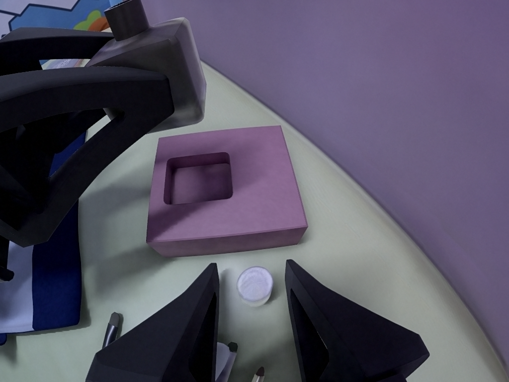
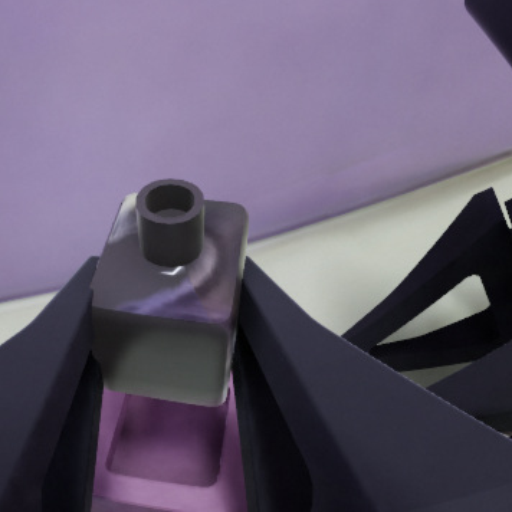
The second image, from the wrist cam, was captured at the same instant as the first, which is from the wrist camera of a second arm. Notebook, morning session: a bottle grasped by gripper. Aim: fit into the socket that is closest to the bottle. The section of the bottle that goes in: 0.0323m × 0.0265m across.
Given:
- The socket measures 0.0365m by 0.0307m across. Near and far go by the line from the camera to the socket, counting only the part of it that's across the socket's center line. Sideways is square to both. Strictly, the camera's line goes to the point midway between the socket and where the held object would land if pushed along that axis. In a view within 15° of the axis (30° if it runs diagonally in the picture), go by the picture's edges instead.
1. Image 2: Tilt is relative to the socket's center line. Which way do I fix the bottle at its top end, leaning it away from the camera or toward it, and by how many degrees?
Away from the camera, 4°

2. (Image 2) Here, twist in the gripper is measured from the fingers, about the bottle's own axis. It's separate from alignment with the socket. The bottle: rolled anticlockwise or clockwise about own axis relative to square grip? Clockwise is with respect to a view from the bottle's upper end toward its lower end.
clockwise

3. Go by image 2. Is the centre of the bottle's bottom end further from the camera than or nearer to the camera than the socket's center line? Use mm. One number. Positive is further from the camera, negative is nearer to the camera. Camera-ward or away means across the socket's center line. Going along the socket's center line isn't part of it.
-4.1

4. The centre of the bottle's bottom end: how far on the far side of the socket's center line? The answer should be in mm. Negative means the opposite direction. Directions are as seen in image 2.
-4.1

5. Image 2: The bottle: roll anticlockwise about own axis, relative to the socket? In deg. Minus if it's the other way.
-1
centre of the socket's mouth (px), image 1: (197, 176)
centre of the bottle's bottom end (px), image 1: (165, 109)
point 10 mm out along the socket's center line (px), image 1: (193, 165)
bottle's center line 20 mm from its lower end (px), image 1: (147, 65)
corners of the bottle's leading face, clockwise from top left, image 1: (137, 98), (207, 83), (204, 125), (121, 142)
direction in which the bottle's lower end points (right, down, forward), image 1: [0.06, 0.50, 0.86]
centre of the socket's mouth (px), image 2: (171, 426)
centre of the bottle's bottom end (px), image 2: (174, 341)
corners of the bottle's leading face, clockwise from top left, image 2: (133, 279), (241, 294), (224, 412), (97, 390)
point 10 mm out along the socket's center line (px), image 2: (172, 409)
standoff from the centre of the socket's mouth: 46.5 mm
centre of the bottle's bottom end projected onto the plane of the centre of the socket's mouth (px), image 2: (170, 438)
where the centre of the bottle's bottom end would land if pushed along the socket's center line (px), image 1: (189, 178)
